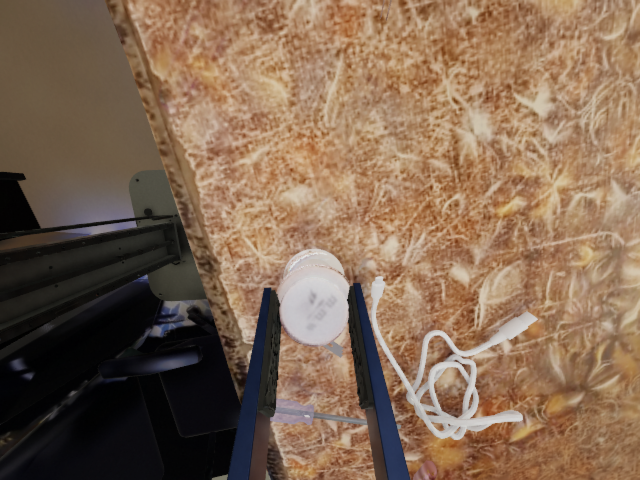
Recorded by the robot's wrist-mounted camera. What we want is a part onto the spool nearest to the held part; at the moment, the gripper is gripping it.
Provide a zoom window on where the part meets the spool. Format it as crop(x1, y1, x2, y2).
crop(230, 230, 390, 390)
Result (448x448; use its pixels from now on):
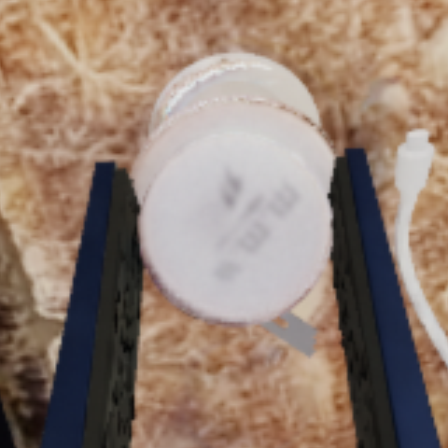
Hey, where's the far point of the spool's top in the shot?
(243, 303)
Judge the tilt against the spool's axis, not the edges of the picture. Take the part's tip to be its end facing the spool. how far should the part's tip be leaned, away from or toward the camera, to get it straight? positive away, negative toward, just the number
-10°
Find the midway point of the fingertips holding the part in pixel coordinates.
(233, 191)
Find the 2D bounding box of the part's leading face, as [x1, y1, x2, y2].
[146, 125, 326, 304]
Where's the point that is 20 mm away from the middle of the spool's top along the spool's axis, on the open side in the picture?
(241, 250)
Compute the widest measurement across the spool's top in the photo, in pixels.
223
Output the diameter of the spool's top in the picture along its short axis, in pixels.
205
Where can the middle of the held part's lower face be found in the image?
(236, 215)
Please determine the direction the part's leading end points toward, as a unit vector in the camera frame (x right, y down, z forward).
[-0.01, -0.02, 1.00]
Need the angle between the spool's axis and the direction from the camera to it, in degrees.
28
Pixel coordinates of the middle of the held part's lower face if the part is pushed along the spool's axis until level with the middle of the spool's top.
(235, 193)
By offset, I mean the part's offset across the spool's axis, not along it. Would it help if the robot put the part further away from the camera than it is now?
Yes
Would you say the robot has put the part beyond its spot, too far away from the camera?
No
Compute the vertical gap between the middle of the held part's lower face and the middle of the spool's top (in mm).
10.2
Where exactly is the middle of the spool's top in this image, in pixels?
(238, 203)
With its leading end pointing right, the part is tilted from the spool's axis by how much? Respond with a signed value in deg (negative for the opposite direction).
1
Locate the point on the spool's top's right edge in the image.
(350, 197)
